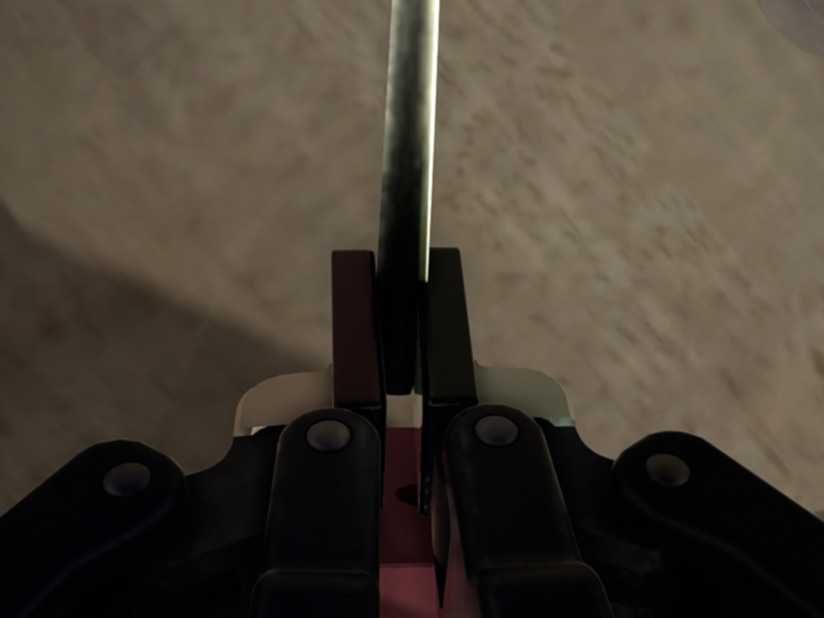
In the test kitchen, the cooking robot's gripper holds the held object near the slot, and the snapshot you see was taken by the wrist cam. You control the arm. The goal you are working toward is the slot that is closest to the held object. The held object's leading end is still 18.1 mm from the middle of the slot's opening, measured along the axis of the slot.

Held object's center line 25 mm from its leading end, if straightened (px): (403, 246)
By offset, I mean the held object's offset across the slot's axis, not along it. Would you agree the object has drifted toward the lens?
No
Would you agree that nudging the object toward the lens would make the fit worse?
No
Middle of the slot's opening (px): (431, 496)
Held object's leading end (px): (396, 393)
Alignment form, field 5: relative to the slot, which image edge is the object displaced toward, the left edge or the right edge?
Left edge
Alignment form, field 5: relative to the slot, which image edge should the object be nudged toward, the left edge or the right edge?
Right edge
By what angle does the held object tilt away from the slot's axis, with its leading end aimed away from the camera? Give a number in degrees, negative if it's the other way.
6
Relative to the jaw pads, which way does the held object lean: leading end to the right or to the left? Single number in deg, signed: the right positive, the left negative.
-1
